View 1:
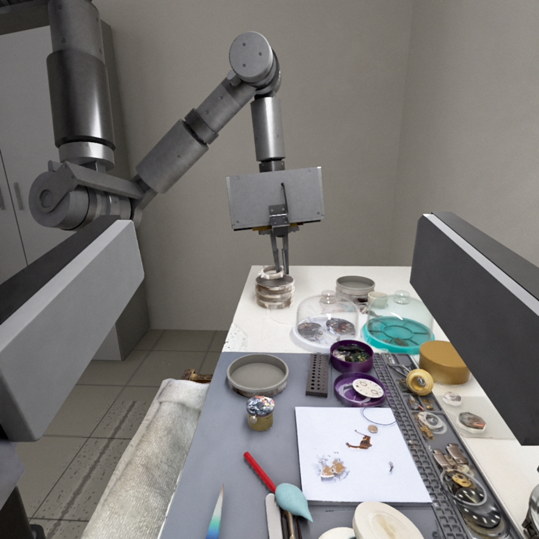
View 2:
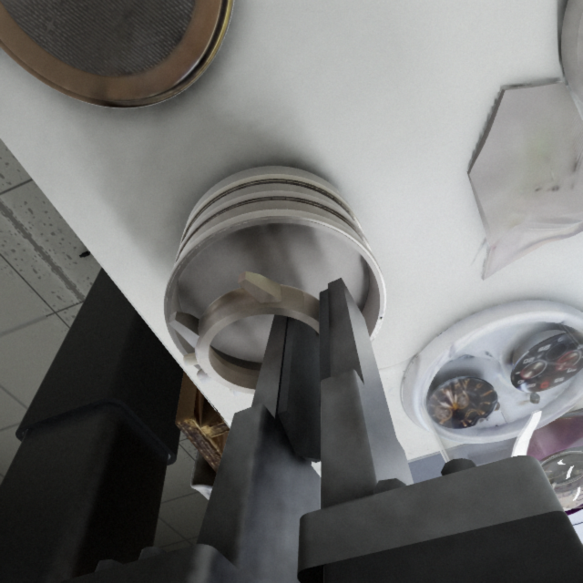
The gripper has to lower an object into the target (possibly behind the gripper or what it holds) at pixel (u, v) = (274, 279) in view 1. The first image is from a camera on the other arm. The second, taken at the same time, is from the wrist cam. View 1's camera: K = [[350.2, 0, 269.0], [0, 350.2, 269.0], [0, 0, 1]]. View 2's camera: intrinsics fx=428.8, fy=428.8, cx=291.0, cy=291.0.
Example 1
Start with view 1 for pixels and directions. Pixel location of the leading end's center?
[272, 274]

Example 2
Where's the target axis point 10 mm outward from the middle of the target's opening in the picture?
[274, 274]

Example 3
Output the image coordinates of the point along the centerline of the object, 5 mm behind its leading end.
[272, 272]

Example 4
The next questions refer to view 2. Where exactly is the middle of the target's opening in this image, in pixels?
[277, 316]

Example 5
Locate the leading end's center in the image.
[266, 332]

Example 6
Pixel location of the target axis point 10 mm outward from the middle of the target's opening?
[279, 338]

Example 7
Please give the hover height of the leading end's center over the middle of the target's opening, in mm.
8 mm

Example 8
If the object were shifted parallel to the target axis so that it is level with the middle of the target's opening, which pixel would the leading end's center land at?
[265, 315]

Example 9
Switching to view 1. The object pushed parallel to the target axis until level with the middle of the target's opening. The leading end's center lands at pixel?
[272, 279]

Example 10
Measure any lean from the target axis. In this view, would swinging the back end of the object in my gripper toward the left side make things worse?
Yes

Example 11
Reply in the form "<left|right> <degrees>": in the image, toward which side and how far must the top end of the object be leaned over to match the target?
right 4

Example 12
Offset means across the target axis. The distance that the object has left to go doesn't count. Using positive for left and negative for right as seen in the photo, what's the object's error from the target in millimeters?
+3 mm

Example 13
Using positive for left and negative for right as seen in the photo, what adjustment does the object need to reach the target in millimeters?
-3 mm

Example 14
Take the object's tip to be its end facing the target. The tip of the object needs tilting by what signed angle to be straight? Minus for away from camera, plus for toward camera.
+5°

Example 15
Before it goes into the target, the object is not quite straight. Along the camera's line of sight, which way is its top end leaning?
Toward the camera

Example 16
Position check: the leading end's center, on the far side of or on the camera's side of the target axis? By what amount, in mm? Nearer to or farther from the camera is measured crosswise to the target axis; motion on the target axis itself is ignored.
Far side, 2 mm

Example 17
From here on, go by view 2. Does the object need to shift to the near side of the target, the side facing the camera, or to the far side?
far

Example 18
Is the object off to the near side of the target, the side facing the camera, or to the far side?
near

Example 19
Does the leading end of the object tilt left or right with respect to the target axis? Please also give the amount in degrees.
Right, 2°

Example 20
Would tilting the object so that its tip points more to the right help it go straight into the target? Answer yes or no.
no
